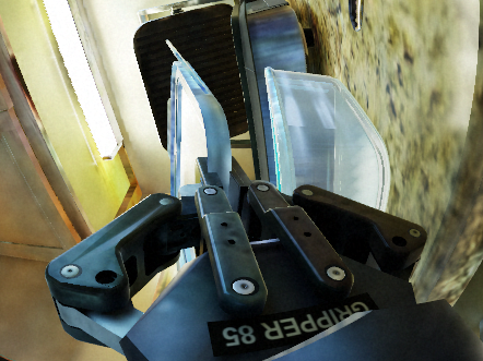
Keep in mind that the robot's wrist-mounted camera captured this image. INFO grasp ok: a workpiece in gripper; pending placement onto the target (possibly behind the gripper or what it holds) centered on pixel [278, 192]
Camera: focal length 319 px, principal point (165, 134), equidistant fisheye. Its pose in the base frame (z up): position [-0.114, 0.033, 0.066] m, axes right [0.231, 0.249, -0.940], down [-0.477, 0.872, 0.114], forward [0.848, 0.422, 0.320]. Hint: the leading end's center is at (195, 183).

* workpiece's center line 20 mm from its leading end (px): (170, 184)
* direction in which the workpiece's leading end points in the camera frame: [1.00, -0.03, 0.07]
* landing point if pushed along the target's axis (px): (277, 175)

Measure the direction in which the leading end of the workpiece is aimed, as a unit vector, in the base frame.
[0.31, 0.25, -0.92]

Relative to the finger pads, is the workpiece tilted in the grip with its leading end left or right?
right

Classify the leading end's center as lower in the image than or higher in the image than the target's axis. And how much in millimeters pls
higher, 12 mm

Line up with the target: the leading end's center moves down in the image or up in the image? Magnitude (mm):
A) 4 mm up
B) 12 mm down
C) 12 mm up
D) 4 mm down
B

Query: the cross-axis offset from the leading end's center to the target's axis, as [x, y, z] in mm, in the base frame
[-3.5, 13.0, 0.0]

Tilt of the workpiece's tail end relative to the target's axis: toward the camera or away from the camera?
toward

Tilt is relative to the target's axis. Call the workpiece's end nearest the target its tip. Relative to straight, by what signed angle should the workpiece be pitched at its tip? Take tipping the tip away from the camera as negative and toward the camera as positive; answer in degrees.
+23°
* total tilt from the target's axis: 23°
